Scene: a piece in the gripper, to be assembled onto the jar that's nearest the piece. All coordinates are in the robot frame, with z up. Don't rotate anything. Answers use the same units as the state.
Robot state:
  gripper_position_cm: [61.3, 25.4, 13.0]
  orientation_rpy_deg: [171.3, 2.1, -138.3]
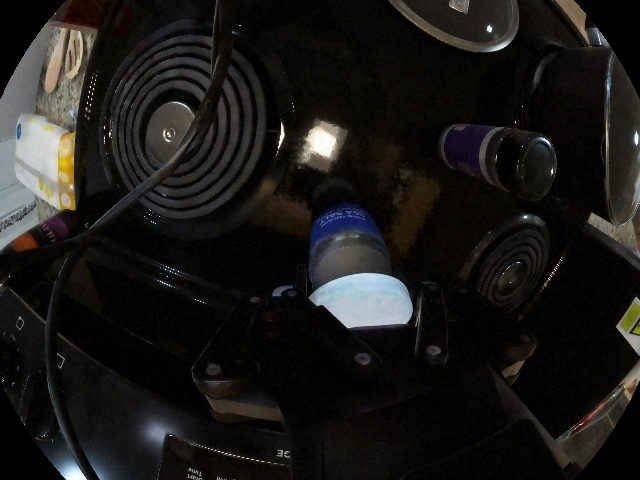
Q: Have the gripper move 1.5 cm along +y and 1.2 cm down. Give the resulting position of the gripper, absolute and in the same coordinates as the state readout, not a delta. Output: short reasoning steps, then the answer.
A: Now at [61.3, 25.4, 13.0]
Move by [0.0, 1.5, -1.2]
x: 61.3 + 0.0 = 61.3
y: 25.4 + 1.5 = 26.9
z: 13.0 - 1.2 = 11.8
Answer: [61.3, 26.9, 11.8]
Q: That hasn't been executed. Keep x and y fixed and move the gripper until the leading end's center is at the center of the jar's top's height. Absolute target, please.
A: [61.3, 25.4, 10.3]
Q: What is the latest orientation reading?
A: [171.3, 2.1, -138.3]
